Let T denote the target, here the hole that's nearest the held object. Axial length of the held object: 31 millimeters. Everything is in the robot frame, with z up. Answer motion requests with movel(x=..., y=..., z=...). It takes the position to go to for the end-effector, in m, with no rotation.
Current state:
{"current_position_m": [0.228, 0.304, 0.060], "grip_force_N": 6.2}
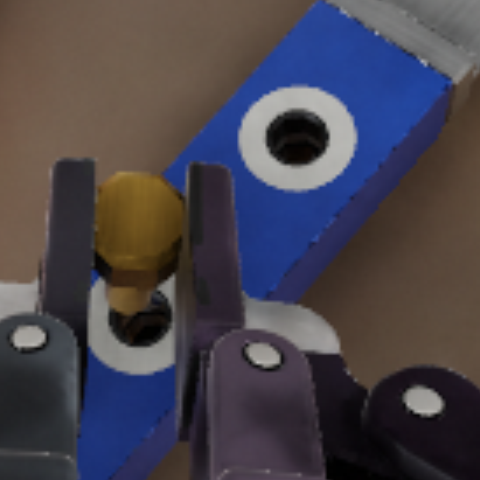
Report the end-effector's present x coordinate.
0.228
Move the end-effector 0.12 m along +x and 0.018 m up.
movel(x=0.348, y=0.304, z=0.078)
